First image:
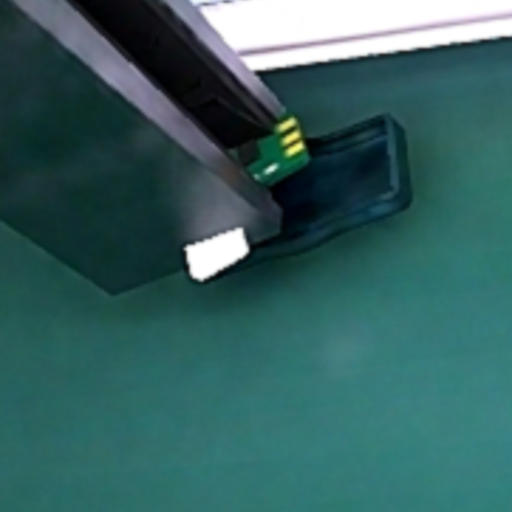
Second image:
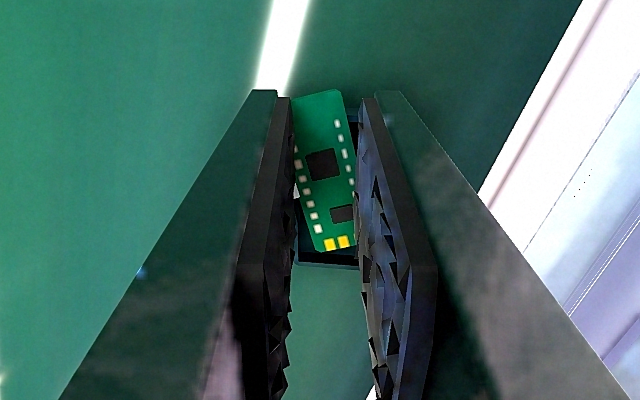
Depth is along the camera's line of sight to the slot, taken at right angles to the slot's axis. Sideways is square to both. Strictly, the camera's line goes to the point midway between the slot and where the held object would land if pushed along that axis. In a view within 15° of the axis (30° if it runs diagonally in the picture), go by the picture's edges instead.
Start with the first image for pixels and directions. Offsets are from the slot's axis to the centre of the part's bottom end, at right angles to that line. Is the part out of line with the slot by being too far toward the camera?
No
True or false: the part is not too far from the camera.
False
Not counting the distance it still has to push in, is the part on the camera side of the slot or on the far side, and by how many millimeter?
On the far side, 4.6 mm.
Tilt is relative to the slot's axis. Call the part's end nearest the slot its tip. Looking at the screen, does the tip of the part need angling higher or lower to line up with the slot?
Higher
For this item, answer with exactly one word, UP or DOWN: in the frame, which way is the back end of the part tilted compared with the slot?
UP
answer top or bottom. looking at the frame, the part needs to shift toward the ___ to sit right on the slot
top
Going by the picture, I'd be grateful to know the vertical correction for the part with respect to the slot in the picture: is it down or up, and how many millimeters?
Up, 6.6 mm
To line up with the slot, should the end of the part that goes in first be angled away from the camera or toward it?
away
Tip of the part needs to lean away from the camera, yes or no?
Yes
